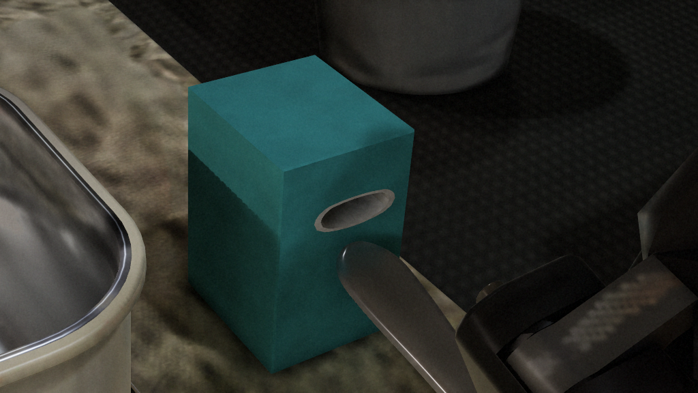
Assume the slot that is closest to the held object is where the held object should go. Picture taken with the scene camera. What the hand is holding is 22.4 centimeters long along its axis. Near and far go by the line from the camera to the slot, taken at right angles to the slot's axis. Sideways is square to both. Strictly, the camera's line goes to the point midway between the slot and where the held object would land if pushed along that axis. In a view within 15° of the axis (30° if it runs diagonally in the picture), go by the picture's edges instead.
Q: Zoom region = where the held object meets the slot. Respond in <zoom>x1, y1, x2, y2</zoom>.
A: <zoom>270, 130, 530, 390</zoom>
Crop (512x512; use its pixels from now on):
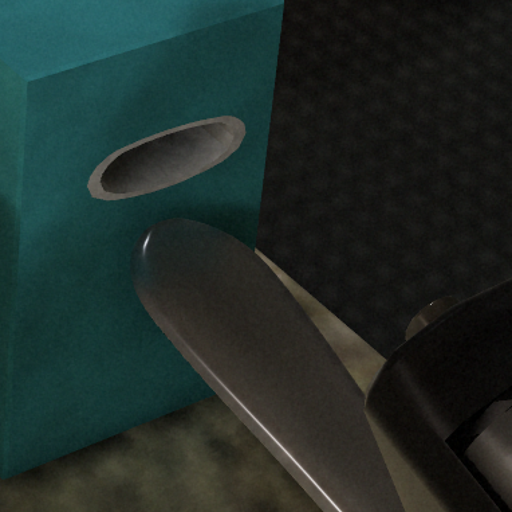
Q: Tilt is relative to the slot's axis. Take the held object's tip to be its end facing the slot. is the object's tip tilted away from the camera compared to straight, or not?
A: no
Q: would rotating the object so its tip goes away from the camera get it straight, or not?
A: yes
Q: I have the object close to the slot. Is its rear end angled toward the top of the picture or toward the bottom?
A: Bottom
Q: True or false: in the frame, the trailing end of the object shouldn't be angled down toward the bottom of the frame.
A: True
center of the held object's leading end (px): (157, 225)
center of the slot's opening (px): (168, 158)
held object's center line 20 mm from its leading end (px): (240, 332)
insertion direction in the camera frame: [-0.57, -0.49, 0.66]
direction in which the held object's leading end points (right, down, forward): [-0.53, -0.66, 0.54]
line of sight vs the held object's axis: 59 degrees
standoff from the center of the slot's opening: 4.8 mm
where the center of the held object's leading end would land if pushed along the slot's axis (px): (136, 207)
